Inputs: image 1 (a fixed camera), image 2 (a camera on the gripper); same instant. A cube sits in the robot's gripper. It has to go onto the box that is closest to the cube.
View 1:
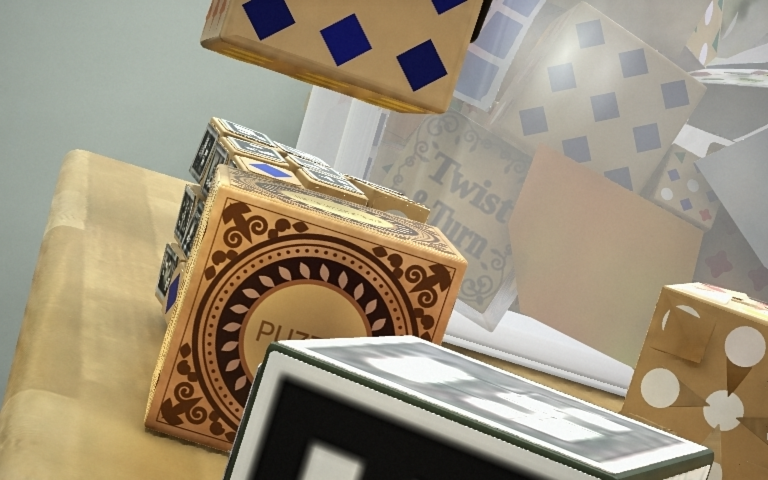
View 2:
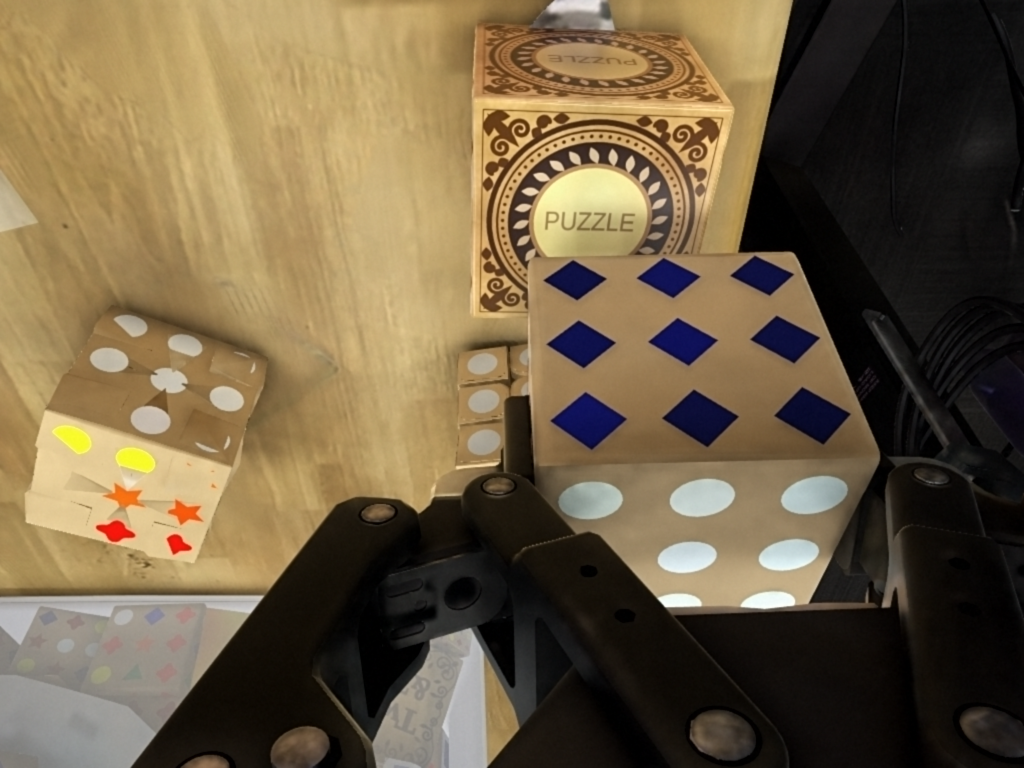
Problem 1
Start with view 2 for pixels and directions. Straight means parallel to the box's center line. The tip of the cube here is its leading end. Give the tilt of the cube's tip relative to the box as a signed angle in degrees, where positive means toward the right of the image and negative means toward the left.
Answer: +2°

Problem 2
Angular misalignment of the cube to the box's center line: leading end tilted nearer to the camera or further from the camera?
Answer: nearer

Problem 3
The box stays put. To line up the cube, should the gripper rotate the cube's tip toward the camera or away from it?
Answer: Rotate the tip 5° away from the camera.

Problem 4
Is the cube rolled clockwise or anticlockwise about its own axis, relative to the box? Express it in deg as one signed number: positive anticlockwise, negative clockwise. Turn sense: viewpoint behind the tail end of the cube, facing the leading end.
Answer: 4

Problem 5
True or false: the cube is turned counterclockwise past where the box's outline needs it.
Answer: True

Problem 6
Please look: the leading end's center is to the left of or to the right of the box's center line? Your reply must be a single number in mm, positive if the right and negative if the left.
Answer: 6

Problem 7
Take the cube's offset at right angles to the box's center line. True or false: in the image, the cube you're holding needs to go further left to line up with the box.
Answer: True

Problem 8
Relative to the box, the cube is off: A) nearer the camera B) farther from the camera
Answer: B

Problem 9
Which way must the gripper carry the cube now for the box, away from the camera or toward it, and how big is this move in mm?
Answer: Toward the camera, 20 mm.
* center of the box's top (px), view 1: (337, 207)
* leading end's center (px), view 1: (316, 80)
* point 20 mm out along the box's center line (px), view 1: (362, 126)
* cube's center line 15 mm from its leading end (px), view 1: (335, 21)
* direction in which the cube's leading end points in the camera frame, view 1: [-0.31, 0.95, 0.01]
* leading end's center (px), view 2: (647, 347)
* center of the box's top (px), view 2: (590, 222)
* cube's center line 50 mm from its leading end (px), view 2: (681, 529)
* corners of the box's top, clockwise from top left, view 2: (470, 97), (737, 104), (687, 323), (469, 320)
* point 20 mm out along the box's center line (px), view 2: (600, 267)
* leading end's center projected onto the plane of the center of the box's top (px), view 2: (631, 283)
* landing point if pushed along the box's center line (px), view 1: (283, 184)

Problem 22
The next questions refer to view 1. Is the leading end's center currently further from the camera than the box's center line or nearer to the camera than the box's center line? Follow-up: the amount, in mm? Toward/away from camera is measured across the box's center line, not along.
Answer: further, 16 mm

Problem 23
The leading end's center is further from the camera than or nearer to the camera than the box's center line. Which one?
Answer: further
